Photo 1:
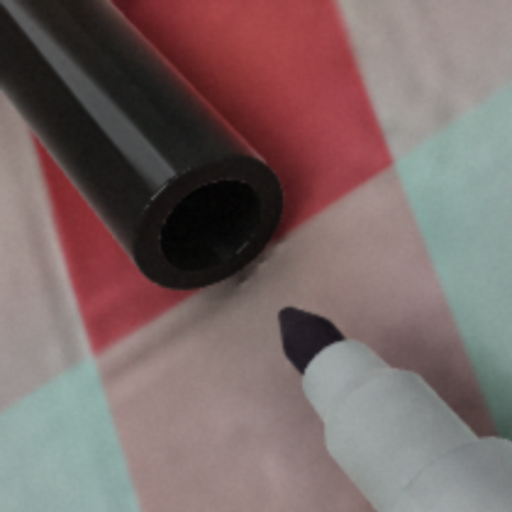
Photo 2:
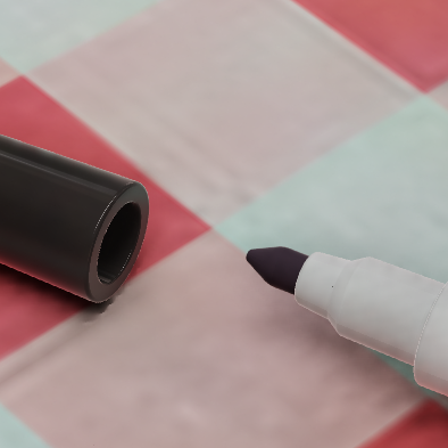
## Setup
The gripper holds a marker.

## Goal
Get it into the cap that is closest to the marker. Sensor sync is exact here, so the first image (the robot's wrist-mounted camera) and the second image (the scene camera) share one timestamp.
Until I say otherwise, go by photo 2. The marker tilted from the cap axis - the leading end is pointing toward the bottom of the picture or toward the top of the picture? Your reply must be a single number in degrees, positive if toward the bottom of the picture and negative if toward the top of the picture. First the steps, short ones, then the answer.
Leading end at [247, 254]
20 mm back along its center line: [391, 310]
If it were straight, that would be at [391, 309]
The difference has a component of 0.7 px toward the bottom of the picture
At about 8.11 px/mm, that's 0.7 / 8.11 = 0.1 mm
Its rear end leans asin(0.1 / 20) = 0° that way
Answer: 0
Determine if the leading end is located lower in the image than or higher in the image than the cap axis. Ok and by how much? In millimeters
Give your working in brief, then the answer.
Leading end at [247, 254], cap at [119, 243]
Gap along the axis ≈ 17.7 mm
Pushed straight in, it lands at [124, 207]
Its miss has a component of 35.6 px toward the top of the picture
Scale that way ≈ 7.86 px/mm
Offset = 35.6 / 7.86 = 4.5 mm
Answer: Higher, 4.5 mm
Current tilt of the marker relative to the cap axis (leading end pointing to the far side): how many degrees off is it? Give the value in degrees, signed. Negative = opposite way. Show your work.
If it were straight, the marker would be seen about 71° from end-on
It's seen about 72° from end-on
Its rear end leans 72 - 71 = 1° to the far side, so its leading end points to the near side
Answer: -1
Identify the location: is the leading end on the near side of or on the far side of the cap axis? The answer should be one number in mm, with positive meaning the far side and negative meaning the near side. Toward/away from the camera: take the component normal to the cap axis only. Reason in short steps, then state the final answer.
Photo 2: leading end at [247, 254], cap at [119, 243]
Photo 1: leading end at [284, 311], cap at [212, 226]
Let g be the gap along the axis, d the offset away from photo 2's camera, and s the offset downward in photo 2
s ≈ -4.5 mm
In photo 2 it looks 15.4 mm out along the axis: 0.93 g + 0.37 d = 15.4
In photo 1 it looks -0.1 mm across the axis (right is positive): 0.86 d - 0.52 s = -0.1
Solving: g = 17.7 mm, d = -2.8 mm
Answer: -2.8
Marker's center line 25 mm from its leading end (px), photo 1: [441, 489]
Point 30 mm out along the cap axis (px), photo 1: [380, 421]
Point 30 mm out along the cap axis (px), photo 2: [329, 324]
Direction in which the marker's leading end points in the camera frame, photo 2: [-0.91, -0.36, 0.21]
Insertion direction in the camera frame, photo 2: [-0.91, -0.35, 0.22]
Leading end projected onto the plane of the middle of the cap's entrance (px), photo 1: [186, 198]
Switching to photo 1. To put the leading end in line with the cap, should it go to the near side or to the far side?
Far side
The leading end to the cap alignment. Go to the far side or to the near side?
Far side
